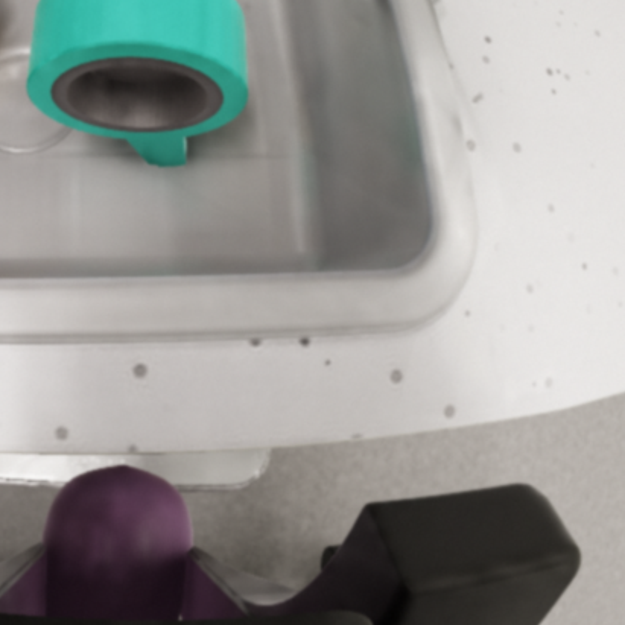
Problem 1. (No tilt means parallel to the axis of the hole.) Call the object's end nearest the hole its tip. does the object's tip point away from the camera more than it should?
yes
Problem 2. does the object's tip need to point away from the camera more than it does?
no
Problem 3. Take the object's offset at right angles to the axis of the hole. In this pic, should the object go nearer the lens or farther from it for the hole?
Nearer
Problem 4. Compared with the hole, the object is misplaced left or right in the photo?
Right
